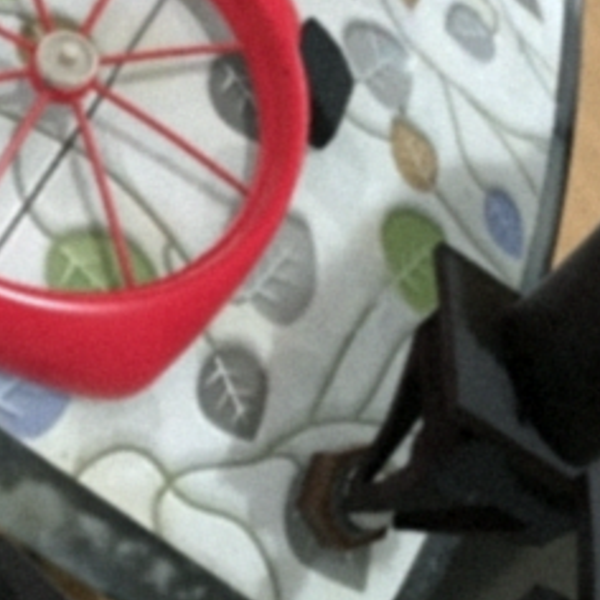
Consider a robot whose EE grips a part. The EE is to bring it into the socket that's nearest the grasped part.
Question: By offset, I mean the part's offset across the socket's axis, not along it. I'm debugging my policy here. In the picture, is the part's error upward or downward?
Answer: Upward
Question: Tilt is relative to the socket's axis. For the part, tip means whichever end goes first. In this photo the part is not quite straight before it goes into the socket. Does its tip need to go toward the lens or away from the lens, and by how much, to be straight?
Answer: Toward the lens, 7°
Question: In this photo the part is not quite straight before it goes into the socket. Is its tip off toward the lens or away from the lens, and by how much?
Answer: Away from the lens, 7°
